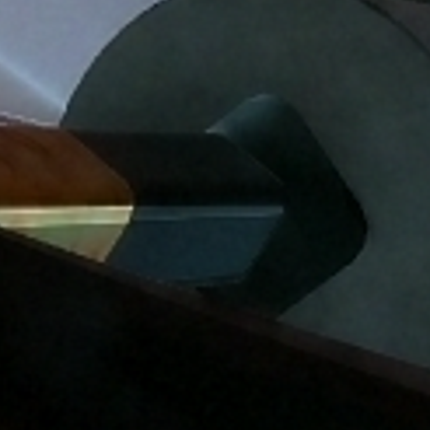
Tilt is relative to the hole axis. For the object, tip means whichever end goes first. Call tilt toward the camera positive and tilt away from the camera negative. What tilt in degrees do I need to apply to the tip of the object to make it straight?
-6°
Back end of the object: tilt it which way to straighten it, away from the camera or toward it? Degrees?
Toward the camera, 6°
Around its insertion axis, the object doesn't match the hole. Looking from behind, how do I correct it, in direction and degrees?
Clockwise by 19°
